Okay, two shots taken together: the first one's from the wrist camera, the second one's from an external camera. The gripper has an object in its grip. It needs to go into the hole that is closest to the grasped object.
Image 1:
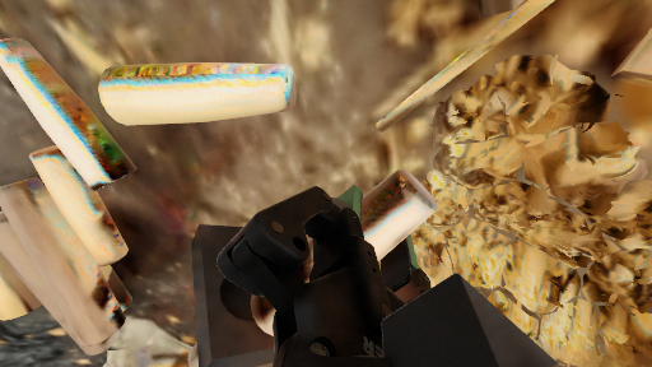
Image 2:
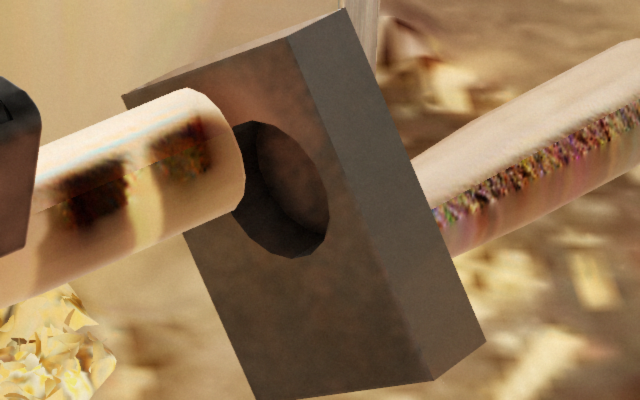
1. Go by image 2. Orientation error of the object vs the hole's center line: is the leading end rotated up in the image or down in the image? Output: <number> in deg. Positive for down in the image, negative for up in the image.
5

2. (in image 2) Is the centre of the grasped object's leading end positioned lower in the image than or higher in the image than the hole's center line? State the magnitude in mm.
22.3 mm higher

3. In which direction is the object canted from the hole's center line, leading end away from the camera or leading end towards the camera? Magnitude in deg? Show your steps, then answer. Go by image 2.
If it were straight, the object would be seen about 51° from end-on
It's seen about 63° from end-on
Its back end leans 63 - 51 = 12° away from the camera, so its leading end points towards the camera
So: 12 degrees towards

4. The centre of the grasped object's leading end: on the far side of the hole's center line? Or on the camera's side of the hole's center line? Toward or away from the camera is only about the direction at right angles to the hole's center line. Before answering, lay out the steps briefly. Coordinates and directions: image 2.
Image 2: leading end at [208, 148], hole at [272, 190]
Image 1: leading end at [272, 309], hole at [249, 292]
Let g be the gap along the axis, d the offset away from image 2's camera, and s the offset downward in image 2
s ≈ -22.3 mm
In image 2 it looks 11.3 mm out along the axis: 0.76 g + 0.65 d + 0.02 s = 11.3
In image 1 it looks 23.1 mm across the axis (right is positive): 0.67 d - 0.74 s = 23.1
Solving: g = 7.0 mm, d = 9.8 mm
So: Far side
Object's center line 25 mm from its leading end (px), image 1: [292, 293]
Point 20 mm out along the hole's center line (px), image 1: [258, 278]
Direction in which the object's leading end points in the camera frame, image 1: [-0.66, 0.66, 0.35]
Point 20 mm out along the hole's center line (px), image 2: [231, 213]
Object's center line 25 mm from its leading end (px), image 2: [145, 175]
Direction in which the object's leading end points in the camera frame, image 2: [0.79, -0.37, 0.49]
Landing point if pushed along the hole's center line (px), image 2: [222, 140]
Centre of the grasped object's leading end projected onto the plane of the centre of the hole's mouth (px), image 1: [269, 314]

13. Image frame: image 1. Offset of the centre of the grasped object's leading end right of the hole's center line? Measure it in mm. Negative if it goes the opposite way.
23.6

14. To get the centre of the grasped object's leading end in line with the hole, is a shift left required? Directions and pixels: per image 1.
Yes
